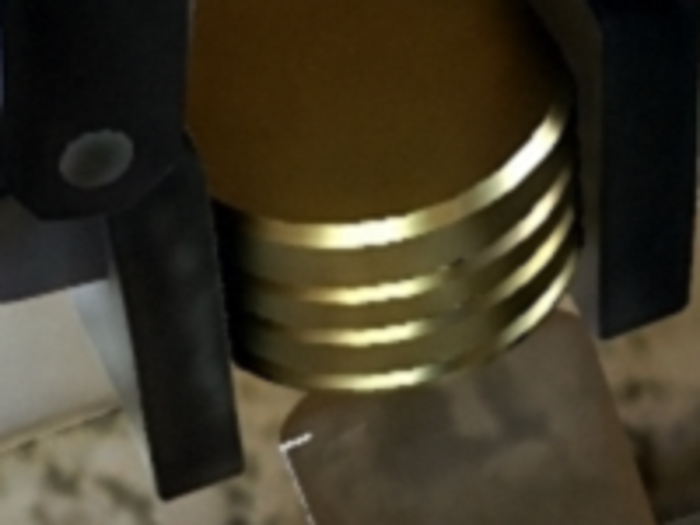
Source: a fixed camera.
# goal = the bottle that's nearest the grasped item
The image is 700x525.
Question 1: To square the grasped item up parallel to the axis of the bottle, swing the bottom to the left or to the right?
Right
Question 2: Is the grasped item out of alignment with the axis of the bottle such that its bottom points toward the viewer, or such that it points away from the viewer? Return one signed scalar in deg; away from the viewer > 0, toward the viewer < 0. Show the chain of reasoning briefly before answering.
If it were straight, the grasped item would be seen about 73° from end-on
It's seen about 44° from end-on
Its upper end leans 73 - 44 = 29° toward the viewer, so its bottom points away from the viewer
Answer: 29
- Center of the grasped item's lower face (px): x=374, y=237
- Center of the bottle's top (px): x=433, y=383
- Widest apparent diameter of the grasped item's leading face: 418 px
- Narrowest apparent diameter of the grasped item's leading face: 305 px
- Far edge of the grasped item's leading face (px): x=340, y=94
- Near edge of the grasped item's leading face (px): x=412, y=393
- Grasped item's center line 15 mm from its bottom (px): x=354, y=88
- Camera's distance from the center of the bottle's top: 21.8 cm
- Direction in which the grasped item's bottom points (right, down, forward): [0.13, 0.56, 0.82]
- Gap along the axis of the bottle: 12.2 mm
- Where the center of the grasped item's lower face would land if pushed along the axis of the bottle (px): x=429, y=383
